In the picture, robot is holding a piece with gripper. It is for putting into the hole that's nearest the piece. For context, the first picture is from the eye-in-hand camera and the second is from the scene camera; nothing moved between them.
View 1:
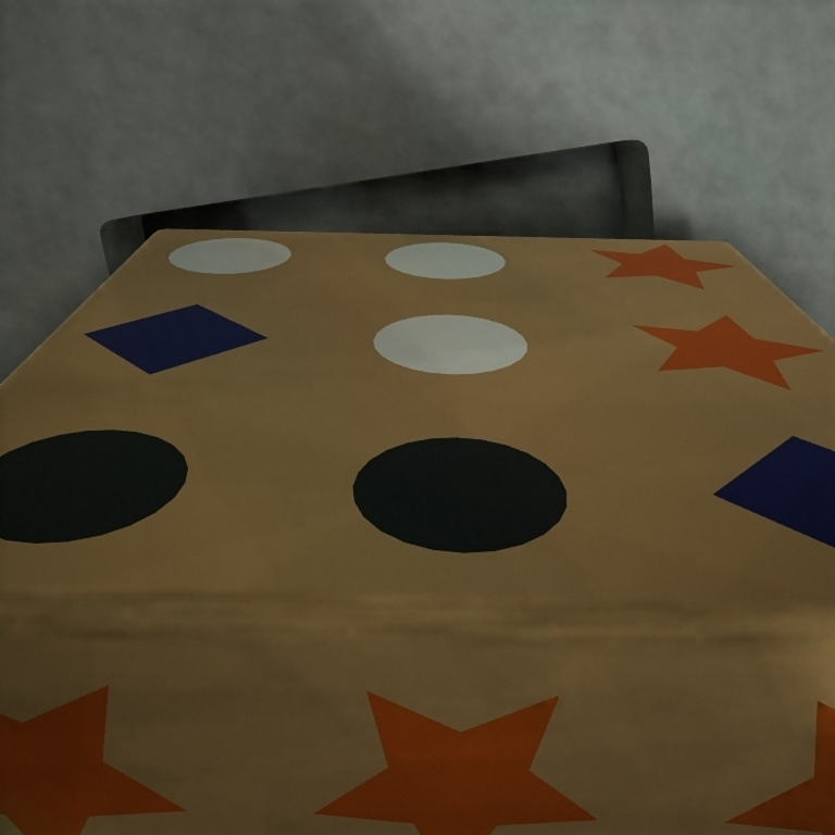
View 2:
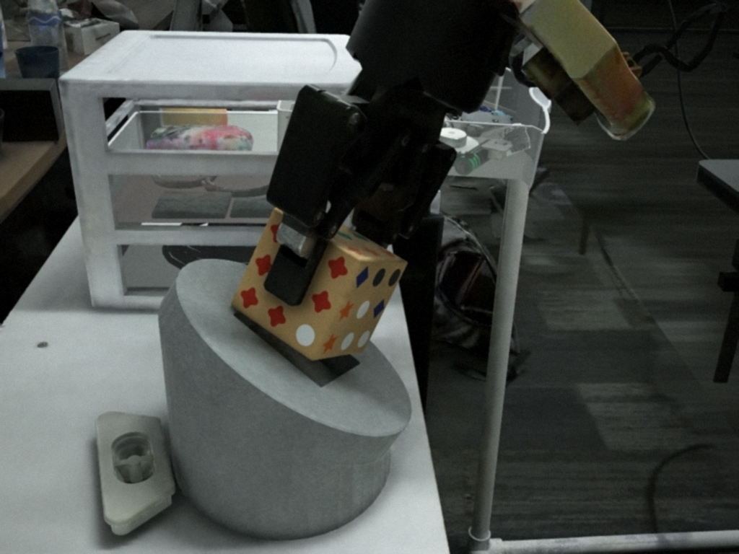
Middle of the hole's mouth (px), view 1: [410, 440]
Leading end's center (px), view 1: [434, 478]
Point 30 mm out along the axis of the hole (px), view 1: [409, 557]
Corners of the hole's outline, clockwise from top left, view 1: [95, 221], [648, 136], [678, 627], [216, 687]
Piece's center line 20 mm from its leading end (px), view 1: [436, 590]
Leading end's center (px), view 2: [298, 329]
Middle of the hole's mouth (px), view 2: [300, 339]
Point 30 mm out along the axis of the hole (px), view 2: [329, 297]
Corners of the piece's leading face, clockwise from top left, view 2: [228, 305], [287, 302], [363, 352], [311, 361]
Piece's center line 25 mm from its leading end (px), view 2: [317, 289]
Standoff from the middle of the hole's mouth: 5.1 mm
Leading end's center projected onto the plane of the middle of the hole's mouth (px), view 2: [293, 337]
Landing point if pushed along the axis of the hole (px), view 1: [433, 462]
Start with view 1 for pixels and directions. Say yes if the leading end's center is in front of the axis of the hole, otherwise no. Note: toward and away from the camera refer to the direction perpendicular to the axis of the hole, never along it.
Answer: No
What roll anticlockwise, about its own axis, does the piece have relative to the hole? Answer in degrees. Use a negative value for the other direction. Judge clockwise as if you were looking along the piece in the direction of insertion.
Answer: -10
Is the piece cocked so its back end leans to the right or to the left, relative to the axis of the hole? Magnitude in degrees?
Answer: 1° left
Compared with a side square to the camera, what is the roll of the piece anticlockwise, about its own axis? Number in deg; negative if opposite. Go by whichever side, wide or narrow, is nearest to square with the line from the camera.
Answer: -2
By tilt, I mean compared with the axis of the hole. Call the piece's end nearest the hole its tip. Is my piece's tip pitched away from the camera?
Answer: No.
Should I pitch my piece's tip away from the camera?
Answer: Yes.
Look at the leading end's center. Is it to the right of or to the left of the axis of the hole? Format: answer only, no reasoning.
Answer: Right
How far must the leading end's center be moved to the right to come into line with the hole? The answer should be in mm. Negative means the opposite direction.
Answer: -2.7
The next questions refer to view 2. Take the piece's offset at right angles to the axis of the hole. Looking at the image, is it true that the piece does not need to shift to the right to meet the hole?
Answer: No
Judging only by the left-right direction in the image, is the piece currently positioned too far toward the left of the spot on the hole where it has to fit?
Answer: Yes
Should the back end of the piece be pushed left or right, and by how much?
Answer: Right, 8°
